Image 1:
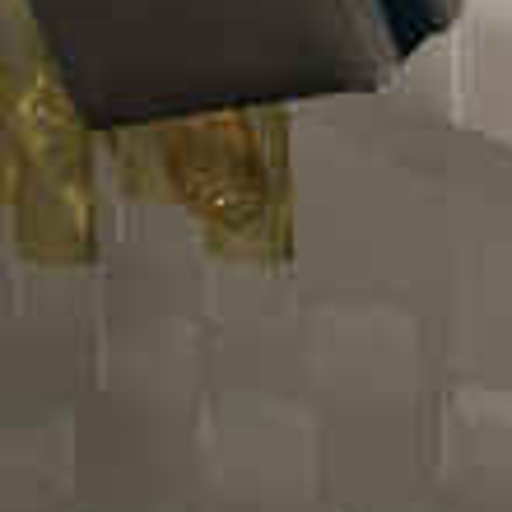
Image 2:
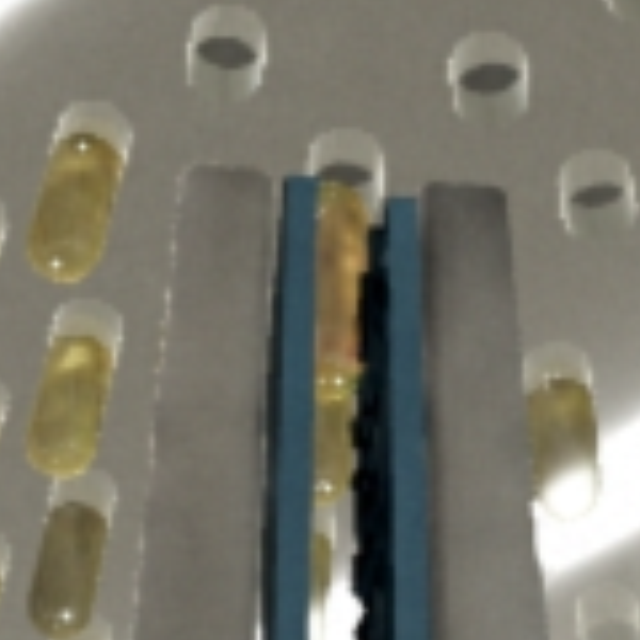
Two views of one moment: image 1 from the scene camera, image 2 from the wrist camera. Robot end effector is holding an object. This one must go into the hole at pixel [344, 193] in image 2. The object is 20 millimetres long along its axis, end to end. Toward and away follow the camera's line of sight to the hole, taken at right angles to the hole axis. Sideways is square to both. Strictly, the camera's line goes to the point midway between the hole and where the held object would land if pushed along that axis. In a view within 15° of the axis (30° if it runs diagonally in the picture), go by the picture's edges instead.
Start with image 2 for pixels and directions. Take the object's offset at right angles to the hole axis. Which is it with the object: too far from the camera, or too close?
Too close to the camera, 5.8 mm.
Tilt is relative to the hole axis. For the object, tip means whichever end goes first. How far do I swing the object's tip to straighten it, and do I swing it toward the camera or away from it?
14.3°, away from the camera
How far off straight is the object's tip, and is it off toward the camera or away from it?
14.3°, toward the camera
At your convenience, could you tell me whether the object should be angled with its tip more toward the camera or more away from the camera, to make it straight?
Away
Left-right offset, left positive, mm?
1.0 mm
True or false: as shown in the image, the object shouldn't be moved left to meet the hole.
True
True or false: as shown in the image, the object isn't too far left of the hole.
False
